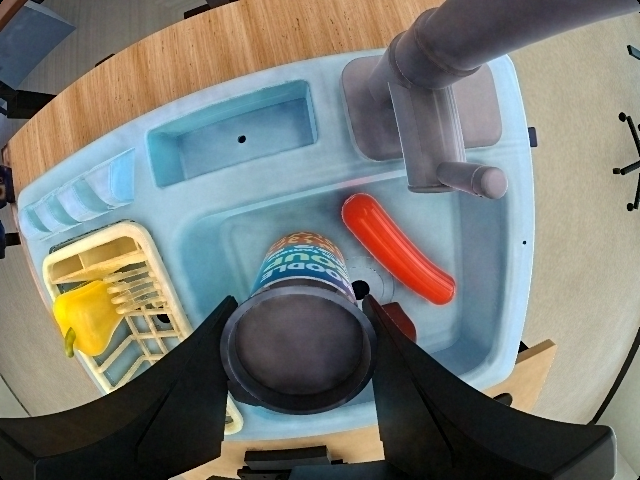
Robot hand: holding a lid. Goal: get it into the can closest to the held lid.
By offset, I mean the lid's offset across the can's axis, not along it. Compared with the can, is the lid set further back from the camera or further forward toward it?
Further forward

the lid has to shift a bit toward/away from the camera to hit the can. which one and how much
away, 3 mm

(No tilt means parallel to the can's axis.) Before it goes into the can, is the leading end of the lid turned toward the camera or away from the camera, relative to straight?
away

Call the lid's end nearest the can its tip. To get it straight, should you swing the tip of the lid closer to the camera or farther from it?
closer

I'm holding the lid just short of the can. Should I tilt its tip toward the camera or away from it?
Toward the camera.
